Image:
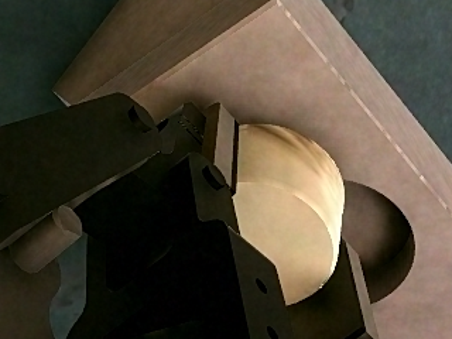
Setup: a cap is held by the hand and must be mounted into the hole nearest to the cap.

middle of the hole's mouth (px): (330, 247)
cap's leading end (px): (263, 191)
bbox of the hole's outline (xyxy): [246, 178, 414, 310]
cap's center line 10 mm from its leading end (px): (258, 218)
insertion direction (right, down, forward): [0.09, -0.45, 0.89]
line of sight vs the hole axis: 40°
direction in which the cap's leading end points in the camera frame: [0.11, -0.46, 0.88]
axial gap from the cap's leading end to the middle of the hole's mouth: 3.0 mm
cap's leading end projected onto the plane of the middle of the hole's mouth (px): (265, 184)
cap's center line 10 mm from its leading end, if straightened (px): (258, 218)
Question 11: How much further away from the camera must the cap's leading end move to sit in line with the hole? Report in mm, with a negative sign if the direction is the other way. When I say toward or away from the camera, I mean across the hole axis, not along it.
16.8
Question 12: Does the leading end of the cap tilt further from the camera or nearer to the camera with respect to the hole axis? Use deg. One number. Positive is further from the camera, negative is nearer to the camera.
-1
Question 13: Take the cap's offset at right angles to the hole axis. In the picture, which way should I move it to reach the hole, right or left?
right
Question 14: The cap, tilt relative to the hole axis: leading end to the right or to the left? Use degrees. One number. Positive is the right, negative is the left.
1
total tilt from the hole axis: 1°
